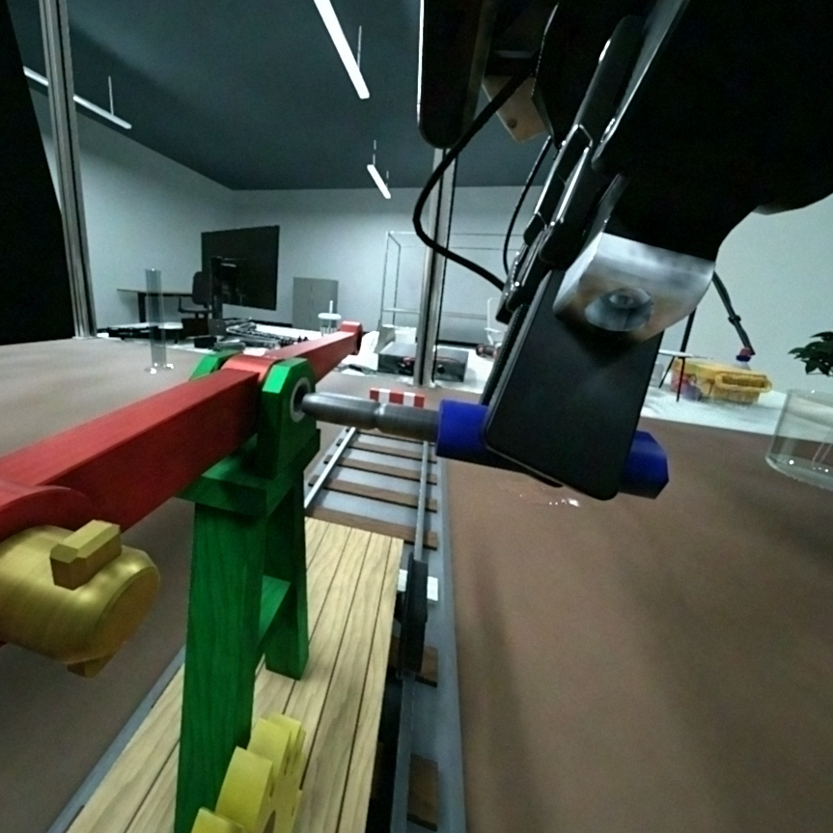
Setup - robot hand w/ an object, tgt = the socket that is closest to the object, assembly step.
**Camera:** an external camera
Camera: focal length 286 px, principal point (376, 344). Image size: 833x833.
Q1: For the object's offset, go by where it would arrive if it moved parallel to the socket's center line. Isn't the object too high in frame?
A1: No

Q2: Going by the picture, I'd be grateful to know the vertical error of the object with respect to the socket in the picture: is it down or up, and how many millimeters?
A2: Down, 1 mm

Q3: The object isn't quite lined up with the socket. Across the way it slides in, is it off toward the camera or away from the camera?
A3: toward

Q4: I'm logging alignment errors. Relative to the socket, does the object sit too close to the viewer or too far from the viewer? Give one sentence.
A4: It sits too close to the viewer.

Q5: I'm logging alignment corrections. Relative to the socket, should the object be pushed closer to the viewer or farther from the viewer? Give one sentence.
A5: It should be pushed farther from the viewer.
